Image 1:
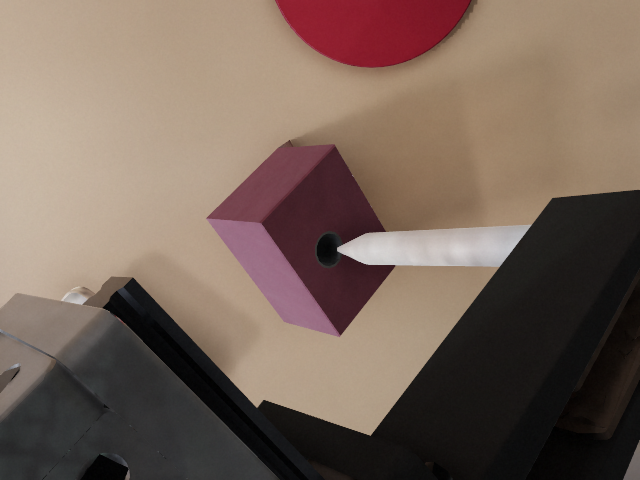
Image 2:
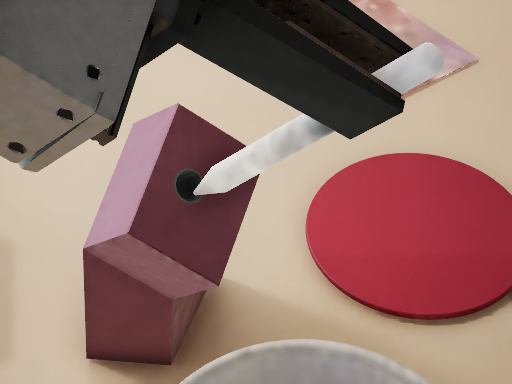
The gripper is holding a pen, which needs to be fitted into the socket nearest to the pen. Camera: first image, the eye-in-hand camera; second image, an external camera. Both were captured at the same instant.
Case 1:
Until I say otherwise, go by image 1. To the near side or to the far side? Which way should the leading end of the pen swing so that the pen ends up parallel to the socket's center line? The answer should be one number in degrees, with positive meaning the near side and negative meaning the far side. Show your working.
If it were straight, the pen would be seen about 42° from end-on
It's seen about 36° from end-on
Its back end leans 42 - 36 = 6° to the near side, so its leading end points to the far side
Answer: +6

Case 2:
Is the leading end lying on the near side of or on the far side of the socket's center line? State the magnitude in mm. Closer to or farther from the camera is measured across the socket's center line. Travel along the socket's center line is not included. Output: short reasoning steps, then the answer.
Image 1: leading end at (337, 249), socket at (329, 249)
Image 2: leading end at (194, 193), socket at (189, 185)
Let g be the gap along the axis, d the offset away from image 1's camera, and s the offset downward in image 1
s ≈ -0.4 mm
In image 1 it looks 2.9 mm out along the axis: 0.65 g + 0.76 d = 2.9
In image 2 it looks 3.1 mm across the axis (down is positive): 1.0 d - 0.08 s = 3.1
Solving: g = 0.9 mm, d = 3.1 mm
Answer: 3.1 mm to the far side

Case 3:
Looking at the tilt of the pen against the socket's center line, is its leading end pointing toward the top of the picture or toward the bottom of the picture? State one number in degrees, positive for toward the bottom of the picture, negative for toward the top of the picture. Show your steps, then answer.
Leading end at (337, 249)
50 mm back along its center line: (442, 247)
If it were straight, that would be at (454, 263)
The difference has a component of 13.9 px toward the top of the picture
At about 3.55 px/mm, that's 13.9 / 3.55 = 3.9 mm
Its back end leans asin(3.9 / 50) = 4° that way, so its leading end points toward the bottom of the picture
Answer: +4
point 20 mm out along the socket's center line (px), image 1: (370, 254)
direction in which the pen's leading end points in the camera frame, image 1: [-0.56, 0.02, 0.83]
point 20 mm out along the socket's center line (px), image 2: (219, 174)
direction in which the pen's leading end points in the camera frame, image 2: [-0.57, 0.31, 0.76]
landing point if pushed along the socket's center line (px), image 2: (193, 193)
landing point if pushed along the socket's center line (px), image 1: (336, 249)

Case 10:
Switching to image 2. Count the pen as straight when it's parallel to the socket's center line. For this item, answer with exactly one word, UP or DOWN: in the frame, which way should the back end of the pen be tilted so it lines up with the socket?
DOWN

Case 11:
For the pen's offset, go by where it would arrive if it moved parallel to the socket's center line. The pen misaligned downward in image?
Yes
